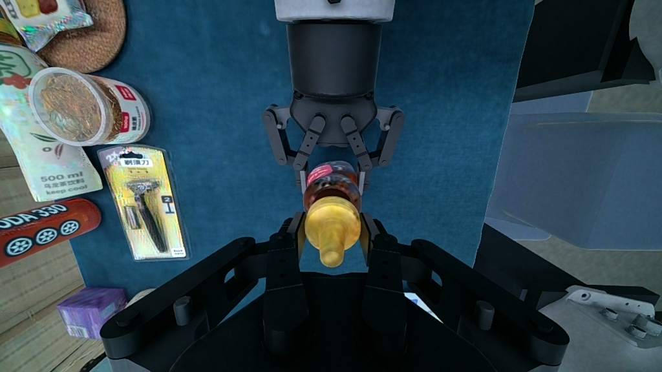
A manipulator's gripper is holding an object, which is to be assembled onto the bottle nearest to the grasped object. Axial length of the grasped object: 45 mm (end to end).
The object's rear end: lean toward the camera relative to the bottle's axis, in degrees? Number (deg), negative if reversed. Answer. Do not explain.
-3
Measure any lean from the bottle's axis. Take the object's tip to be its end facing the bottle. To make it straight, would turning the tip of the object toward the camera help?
No
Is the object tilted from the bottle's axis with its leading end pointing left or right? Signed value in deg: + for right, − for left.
0
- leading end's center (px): (332, 220)
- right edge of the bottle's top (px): (353, 211)
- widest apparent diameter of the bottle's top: 41 px
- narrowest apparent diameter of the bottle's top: 38 px
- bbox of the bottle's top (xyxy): [311, 191, 352, 229]
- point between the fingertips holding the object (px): (332, 226)
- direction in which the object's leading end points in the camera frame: [0.02, -0.31, 0.95]
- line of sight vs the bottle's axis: 22°
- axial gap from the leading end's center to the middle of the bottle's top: 19.2 mm
